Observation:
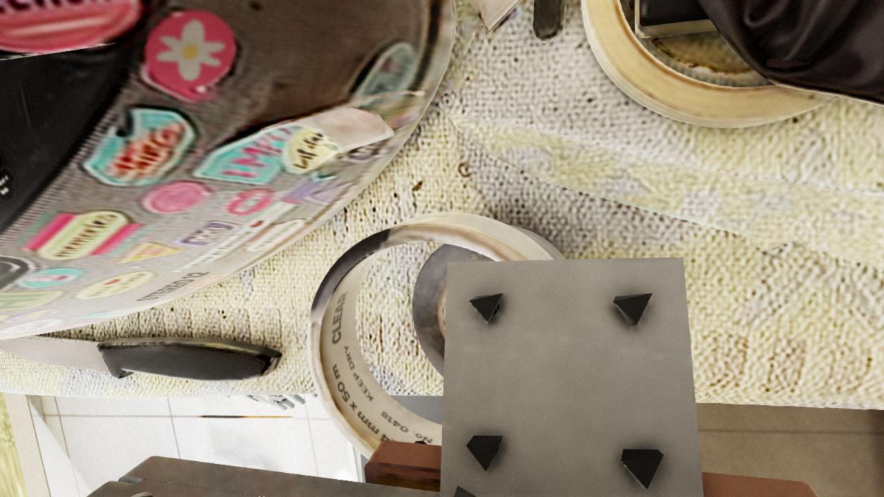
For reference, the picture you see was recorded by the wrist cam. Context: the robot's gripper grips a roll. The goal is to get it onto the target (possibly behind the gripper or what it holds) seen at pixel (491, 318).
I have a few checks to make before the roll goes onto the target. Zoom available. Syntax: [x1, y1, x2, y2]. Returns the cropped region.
[280, 137, 640, 497]
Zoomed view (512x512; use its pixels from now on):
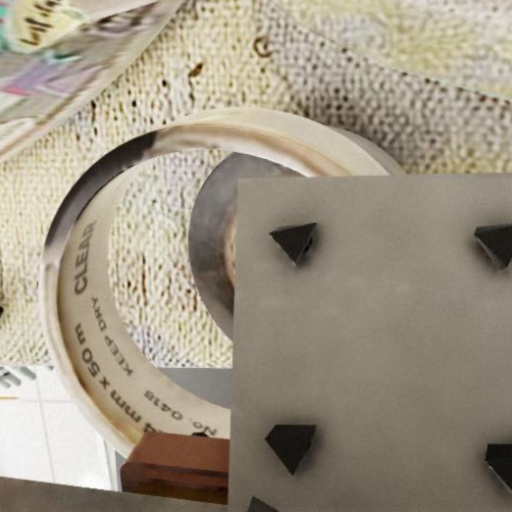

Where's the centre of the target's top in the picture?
[301, 258]

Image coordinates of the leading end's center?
[246, 274]

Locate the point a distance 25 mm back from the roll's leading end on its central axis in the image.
[220, 312]

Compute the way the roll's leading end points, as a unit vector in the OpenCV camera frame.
[0.27, -0.18, 0.95]

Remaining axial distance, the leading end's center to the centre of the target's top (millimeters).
12 mm

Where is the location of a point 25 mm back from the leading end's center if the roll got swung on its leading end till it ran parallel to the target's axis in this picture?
[219, 307]

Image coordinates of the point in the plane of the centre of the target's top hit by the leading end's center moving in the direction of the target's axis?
[257, 261]

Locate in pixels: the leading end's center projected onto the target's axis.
[293, 270]

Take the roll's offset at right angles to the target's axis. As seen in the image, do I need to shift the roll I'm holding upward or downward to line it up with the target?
upward

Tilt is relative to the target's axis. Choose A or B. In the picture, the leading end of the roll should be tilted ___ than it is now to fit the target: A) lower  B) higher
A

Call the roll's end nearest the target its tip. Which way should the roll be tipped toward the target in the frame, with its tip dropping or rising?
dropping

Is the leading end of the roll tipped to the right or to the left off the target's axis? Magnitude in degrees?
left, 1°
